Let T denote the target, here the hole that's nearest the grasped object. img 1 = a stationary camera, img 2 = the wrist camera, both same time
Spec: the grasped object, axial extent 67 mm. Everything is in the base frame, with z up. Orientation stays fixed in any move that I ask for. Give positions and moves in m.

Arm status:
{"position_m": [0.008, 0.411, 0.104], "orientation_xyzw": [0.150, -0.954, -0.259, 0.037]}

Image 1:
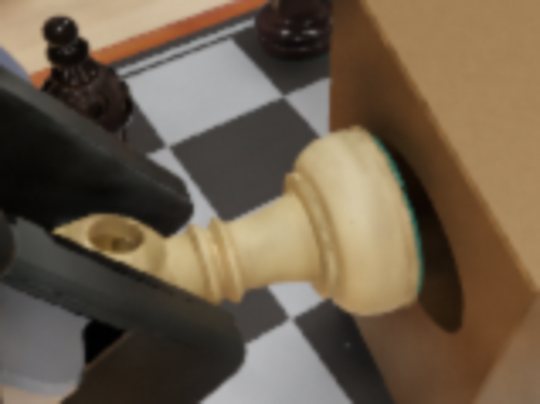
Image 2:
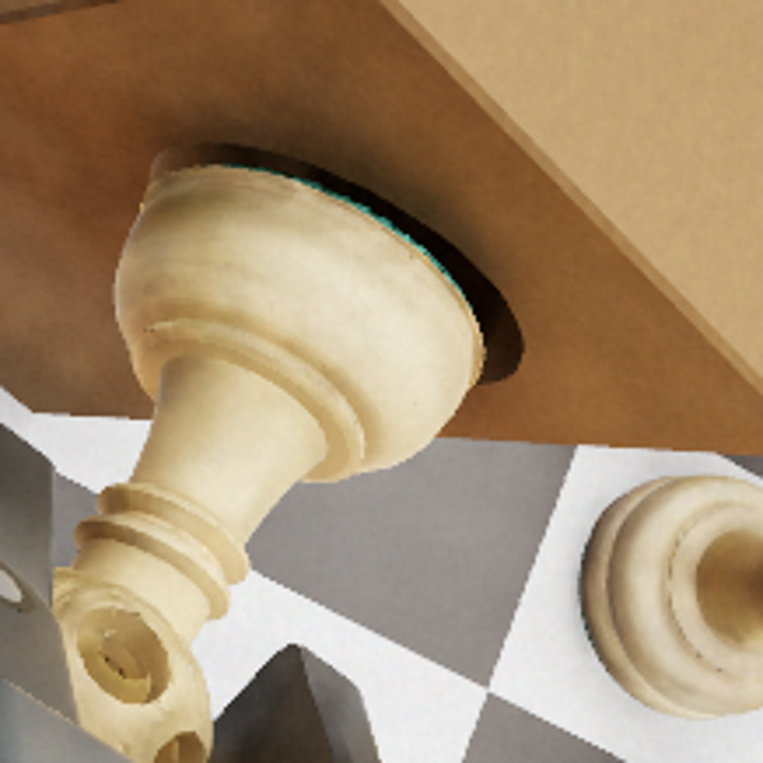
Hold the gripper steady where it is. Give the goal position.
[0.008, 0.411, 0.104]
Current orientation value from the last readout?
[0.150, -0.954, -0.259, 0.037]
